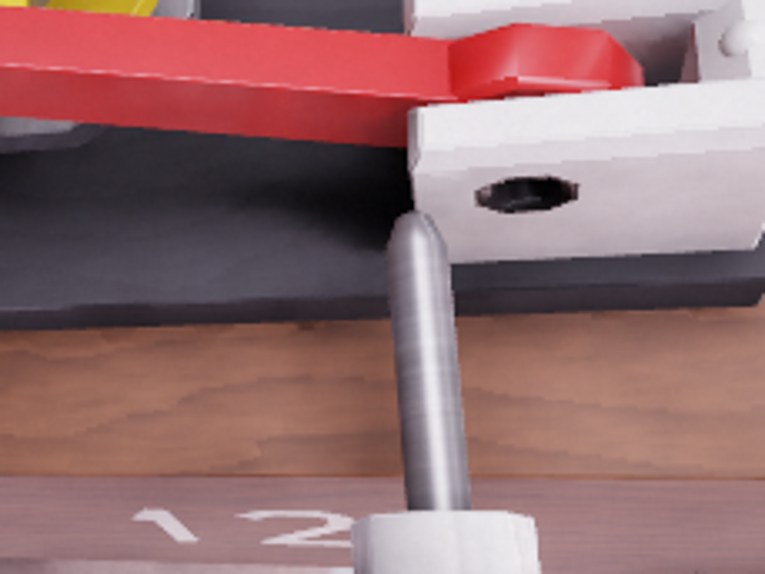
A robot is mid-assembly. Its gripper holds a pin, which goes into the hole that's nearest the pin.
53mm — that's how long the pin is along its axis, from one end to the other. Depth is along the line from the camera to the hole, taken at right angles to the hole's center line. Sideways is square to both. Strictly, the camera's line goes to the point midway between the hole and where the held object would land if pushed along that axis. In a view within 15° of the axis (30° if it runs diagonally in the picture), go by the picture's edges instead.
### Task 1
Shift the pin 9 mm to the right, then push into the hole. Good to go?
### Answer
No. Tilt the pin's rear end 2° to the left and 5° toward the viewer, pivoting on its leading end. Then make that move, and push it straight in.
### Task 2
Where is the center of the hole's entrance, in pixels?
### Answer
(526, 194)
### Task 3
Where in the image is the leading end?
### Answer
(413, 215)
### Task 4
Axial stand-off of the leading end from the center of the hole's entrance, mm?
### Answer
1 mm
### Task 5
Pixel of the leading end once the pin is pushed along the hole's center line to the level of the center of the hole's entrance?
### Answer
(412, 200)
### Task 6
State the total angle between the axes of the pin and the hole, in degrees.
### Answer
5
